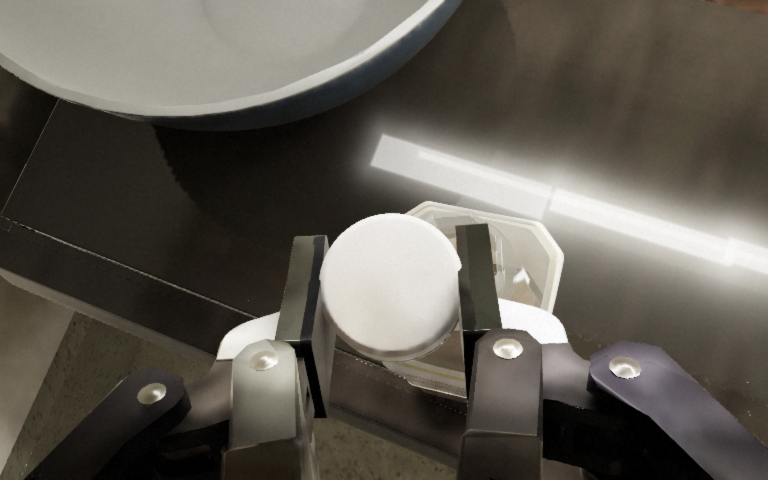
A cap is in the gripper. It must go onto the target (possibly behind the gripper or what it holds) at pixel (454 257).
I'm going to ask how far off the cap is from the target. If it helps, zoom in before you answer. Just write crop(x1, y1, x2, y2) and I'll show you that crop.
crop(300, 120, 650, 470)
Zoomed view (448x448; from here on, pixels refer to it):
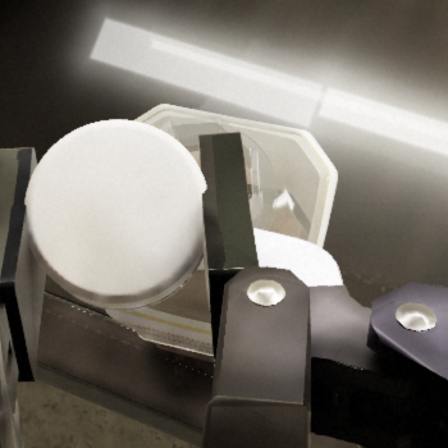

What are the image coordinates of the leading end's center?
(123, 223)

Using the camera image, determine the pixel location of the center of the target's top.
(197, 175)

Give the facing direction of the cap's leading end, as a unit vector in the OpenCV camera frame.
[0.08, 0.16, 0.98]

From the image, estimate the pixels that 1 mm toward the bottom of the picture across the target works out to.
4.9

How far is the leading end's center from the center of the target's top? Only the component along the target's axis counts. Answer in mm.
Unclear from nearly end-on: about 12 to 32 mm. A side view would help.

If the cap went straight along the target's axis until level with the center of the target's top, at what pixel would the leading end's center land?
(134, 238)

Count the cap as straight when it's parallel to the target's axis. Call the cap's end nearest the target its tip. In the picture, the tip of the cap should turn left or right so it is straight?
right

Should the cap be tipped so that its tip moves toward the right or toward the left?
Its tip should move toward the right.

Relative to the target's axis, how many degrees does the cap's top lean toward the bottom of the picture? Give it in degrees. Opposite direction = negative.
5

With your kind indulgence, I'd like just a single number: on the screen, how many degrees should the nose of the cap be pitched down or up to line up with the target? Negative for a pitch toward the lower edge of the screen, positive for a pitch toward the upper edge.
-5°

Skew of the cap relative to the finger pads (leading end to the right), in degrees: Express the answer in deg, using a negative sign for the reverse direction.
0

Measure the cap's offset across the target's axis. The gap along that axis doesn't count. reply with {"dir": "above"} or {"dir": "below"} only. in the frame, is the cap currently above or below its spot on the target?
{"dir": "below"}

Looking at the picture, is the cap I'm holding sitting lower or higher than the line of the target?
lower

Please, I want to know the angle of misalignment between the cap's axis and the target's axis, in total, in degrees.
6

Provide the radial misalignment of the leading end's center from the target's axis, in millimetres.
18
